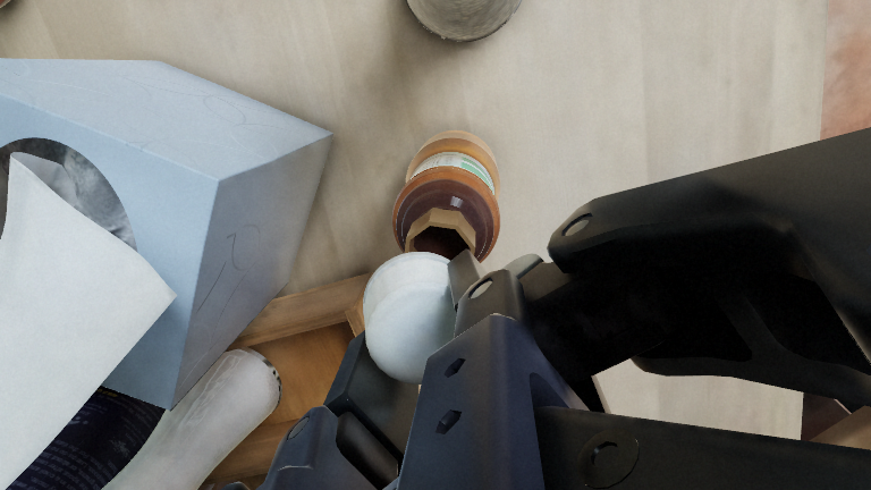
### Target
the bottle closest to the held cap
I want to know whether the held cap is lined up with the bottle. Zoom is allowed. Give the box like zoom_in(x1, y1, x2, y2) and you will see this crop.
zoom_in(310, 150, 540, 380)
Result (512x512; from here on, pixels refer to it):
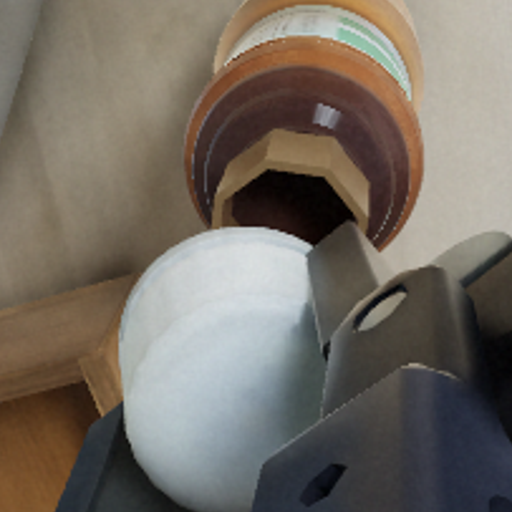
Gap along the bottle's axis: 28.6 mm
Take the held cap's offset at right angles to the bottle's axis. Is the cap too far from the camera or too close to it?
Too far from the camera, by 3.2 mm.
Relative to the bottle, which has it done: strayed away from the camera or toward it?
away
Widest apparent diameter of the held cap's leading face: 241 px
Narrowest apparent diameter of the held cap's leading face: 218 px
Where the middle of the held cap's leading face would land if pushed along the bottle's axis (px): (263, 251)
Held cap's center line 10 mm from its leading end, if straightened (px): (230, 379)
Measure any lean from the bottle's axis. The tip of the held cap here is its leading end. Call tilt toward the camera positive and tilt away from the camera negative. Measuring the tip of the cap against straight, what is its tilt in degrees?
-4°
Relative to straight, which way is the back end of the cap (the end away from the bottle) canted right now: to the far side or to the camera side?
Camera side
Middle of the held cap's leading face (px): (240, 339)
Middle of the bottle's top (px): (287, 236)
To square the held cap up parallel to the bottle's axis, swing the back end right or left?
Left
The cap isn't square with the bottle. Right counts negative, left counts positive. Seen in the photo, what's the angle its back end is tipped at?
-11°
